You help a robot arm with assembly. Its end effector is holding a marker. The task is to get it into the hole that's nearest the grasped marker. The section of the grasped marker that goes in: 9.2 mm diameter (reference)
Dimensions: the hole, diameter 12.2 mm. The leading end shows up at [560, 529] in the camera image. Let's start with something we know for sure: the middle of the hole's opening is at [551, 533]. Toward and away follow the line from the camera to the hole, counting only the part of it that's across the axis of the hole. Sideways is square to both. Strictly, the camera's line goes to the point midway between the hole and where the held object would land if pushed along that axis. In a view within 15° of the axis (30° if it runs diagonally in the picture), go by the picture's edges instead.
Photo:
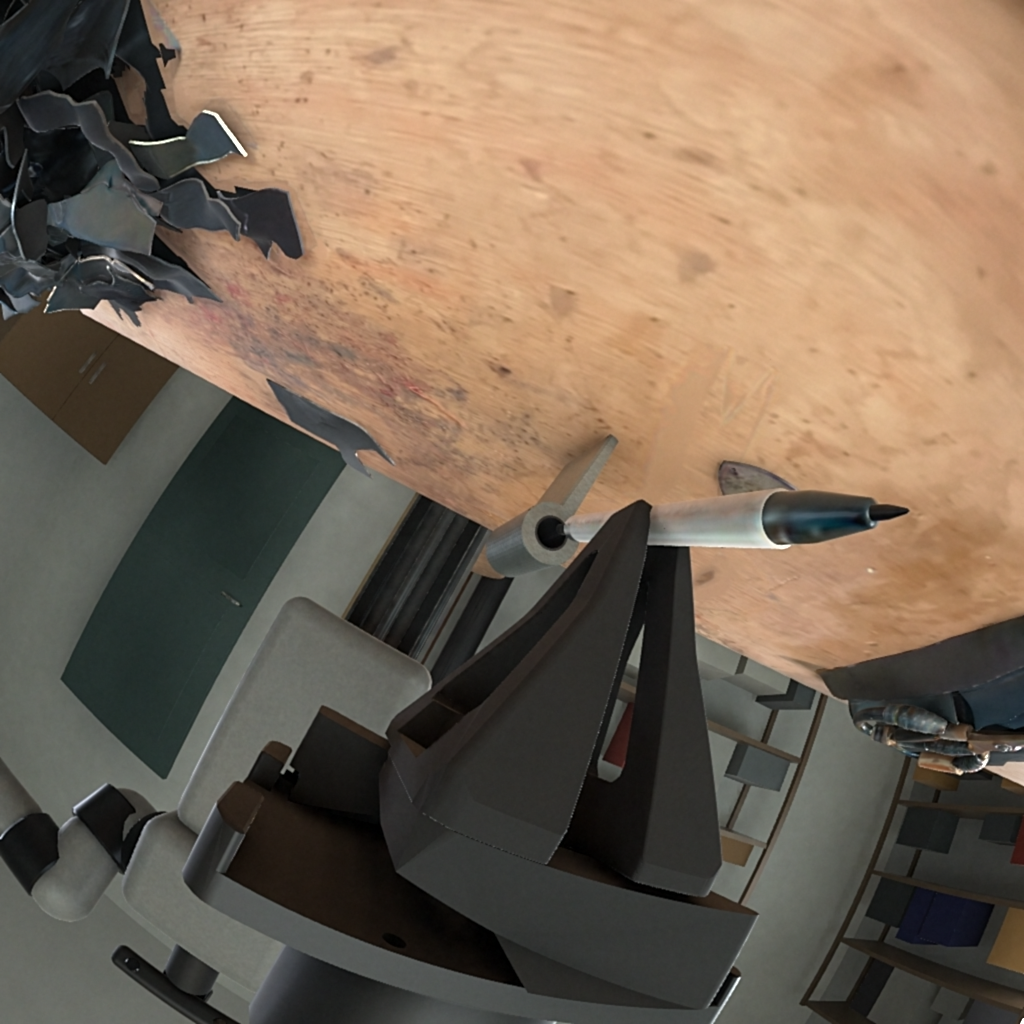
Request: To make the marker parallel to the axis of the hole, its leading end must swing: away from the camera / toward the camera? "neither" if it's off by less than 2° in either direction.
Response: Toward
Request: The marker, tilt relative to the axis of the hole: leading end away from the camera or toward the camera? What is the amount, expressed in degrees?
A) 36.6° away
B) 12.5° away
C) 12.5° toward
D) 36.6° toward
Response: B
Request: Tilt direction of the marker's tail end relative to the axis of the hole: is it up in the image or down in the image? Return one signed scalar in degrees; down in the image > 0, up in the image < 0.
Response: 5.7
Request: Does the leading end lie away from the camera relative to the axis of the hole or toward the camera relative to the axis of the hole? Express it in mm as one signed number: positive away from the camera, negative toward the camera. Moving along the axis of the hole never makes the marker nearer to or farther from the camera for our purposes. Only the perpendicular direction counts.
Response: 3.0
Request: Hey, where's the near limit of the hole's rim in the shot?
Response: [538, 538]
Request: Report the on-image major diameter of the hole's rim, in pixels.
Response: 32 px
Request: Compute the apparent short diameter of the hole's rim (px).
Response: 28 px
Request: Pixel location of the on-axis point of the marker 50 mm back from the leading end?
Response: [608, 527]
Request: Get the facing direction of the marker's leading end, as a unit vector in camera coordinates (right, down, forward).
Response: [-0.18, 0.04, 0.98]
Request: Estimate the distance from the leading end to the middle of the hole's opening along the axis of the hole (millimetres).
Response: 2.3 mm
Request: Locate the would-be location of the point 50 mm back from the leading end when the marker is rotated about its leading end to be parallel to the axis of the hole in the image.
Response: [631, 497]
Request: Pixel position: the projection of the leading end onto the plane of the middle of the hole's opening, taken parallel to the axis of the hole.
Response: [558, 530]
